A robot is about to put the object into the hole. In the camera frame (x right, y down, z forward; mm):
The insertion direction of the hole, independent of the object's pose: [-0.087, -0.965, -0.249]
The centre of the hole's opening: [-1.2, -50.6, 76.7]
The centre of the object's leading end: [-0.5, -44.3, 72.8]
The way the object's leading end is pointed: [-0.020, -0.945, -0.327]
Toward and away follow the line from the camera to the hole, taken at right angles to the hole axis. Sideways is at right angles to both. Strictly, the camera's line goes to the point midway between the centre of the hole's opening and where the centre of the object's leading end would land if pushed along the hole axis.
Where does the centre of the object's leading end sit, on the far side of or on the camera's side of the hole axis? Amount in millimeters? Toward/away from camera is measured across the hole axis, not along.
camera's side, 5.4 mm

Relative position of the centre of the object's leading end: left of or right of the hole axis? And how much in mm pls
right, 0.4 mm

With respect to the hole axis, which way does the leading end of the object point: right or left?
right

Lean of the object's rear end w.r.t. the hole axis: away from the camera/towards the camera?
away
